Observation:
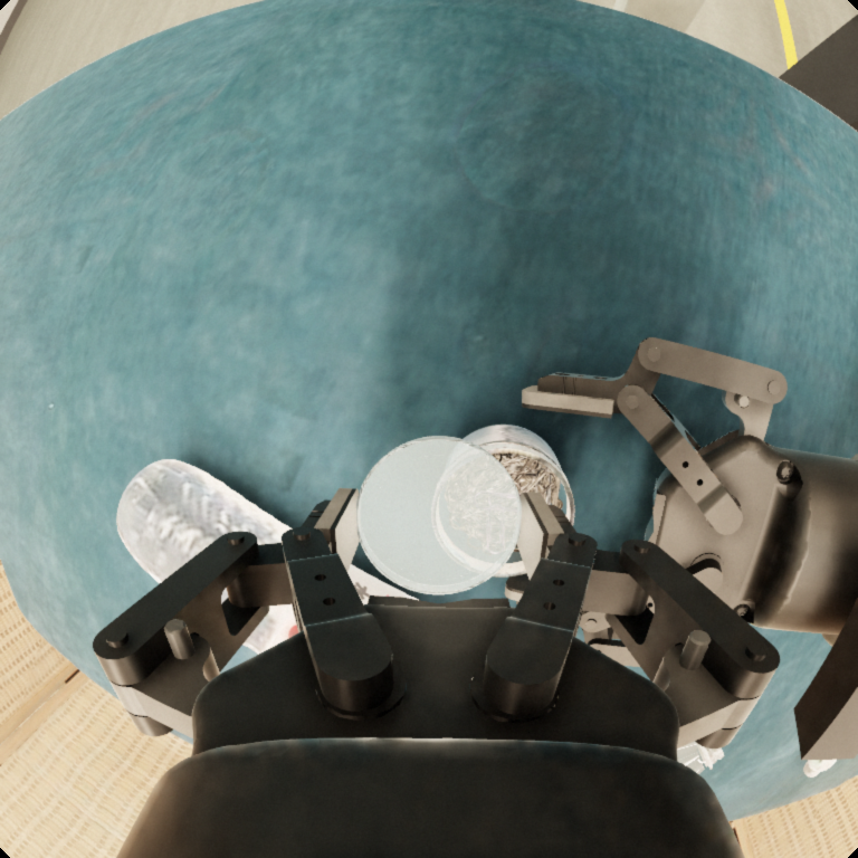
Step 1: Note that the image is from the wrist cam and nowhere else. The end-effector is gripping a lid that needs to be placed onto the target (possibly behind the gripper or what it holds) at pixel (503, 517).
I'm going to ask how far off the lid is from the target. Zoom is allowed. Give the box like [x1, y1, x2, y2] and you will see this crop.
[220, 310, 620, 710]
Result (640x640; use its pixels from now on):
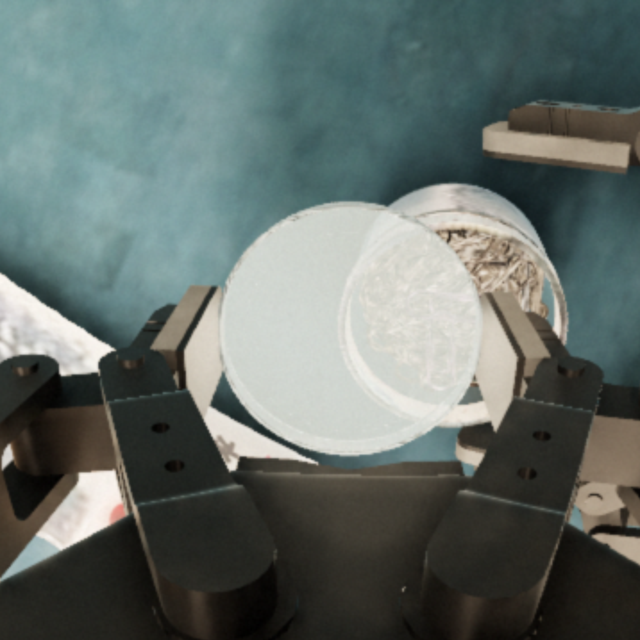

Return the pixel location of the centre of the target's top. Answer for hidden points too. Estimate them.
(453, 332)

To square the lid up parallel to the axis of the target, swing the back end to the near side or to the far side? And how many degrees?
8.3° to the far side

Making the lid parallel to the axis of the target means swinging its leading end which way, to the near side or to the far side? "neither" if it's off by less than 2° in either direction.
near side

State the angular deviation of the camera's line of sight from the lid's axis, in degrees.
18.7

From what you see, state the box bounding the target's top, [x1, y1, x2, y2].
[338, 221, 567, 428]

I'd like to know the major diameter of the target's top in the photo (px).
230

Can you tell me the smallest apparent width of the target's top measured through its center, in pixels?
206

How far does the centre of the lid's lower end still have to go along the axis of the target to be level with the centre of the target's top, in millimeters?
6.6 mm

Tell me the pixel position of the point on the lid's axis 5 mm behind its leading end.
(349, 335)

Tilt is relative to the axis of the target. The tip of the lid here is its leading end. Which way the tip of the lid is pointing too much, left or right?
It points too much to the left.

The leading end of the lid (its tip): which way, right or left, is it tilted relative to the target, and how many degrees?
Left, 6.7°

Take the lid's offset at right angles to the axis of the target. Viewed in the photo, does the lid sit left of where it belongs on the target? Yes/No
Yes

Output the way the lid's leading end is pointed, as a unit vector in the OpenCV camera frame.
[0.02, -0.12, 0.99]

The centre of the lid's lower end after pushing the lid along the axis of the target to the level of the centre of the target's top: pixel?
(353, 317)

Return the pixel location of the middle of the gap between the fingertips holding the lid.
(350, 331)

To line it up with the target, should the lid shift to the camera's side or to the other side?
the other side

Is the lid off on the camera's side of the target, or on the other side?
the camera's side
